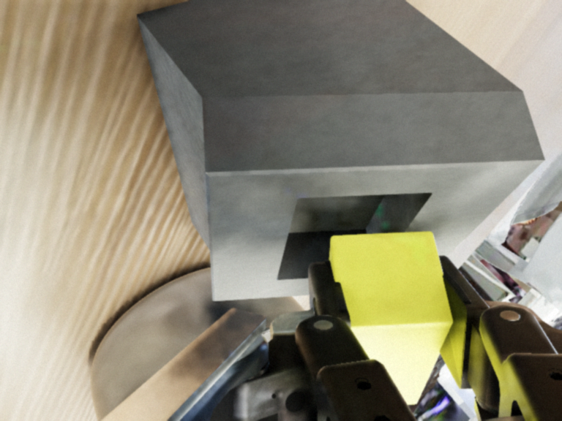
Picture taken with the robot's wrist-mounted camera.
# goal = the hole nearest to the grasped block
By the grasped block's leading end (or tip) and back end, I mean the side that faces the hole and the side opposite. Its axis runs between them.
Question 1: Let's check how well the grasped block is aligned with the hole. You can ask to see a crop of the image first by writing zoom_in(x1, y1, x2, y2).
zoom_in(200, 91, 530, 421)
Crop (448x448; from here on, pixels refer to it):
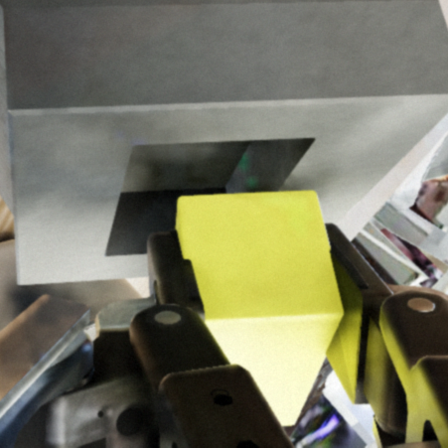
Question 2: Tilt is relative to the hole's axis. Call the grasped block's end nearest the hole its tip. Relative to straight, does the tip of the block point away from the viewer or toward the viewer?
away
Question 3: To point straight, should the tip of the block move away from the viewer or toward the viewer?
toward
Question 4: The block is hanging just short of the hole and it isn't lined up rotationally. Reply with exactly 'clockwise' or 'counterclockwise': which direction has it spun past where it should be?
counterclockwise
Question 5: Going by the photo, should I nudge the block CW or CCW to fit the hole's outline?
Nudge it 6° CW.
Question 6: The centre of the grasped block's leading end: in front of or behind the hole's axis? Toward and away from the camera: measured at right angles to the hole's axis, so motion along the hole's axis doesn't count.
Behind
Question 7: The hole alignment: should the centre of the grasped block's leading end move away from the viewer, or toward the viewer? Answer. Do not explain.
Toward
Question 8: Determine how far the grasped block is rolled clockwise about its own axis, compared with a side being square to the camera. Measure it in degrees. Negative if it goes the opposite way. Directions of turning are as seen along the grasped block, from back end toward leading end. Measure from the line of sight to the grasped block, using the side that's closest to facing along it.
10
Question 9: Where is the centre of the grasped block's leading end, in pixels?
(232,264)
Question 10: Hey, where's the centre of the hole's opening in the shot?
(193,206)
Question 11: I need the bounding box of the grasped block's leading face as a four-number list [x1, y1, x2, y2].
[167, 187, 316, 324]
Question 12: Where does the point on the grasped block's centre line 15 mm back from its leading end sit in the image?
(242,321)
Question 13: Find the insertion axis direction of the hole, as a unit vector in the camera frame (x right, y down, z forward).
[-0.09, -0.91, 0.41]
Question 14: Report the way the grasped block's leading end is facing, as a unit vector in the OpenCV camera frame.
[-0.04, -0.78, 0.62]
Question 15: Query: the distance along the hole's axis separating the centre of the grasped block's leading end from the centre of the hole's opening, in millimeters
8.8
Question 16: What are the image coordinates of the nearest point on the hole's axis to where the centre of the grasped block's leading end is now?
(198,244)
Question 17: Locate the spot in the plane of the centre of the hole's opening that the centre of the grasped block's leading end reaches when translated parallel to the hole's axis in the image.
(227,229)
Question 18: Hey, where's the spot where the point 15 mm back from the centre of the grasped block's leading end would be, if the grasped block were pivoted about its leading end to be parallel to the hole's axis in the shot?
(243,327)
